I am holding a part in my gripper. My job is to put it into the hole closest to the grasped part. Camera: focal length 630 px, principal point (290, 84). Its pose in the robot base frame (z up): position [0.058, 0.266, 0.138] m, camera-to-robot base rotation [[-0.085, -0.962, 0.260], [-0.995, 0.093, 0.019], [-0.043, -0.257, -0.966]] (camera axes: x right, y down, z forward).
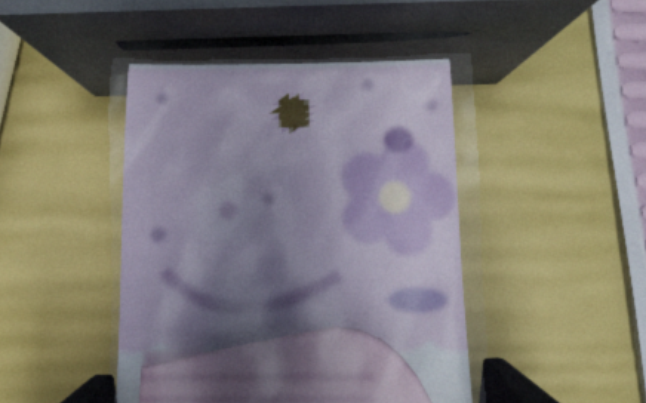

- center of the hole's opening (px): (294, 40)
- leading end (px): (292, 54)
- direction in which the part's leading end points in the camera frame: [-0.03, -0.97, 0.22]
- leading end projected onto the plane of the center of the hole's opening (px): (291, 36)
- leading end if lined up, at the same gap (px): (294, 59)
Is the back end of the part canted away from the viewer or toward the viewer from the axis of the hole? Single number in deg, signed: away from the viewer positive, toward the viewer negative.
+2
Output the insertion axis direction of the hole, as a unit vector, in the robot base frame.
[1.00, -0.05, 0.00]
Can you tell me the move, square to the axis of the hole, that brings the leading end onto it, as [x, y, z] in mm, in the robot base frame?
[0.0, -0.4, -2.6]
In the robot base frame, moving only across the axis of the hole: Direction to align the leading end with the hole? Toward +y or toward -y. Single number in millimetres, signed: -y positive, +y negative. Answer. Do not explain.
0
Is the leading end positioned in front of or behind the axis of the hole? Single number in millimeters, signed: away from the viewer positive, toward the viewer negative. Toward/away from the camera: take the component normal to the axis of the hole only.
-3
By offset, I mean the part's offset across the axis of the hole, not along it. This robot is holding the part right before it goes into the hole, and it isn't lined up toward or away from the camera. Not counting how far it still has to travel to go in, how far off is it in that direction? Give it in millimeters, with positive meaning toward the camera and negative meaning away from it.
+3 mm
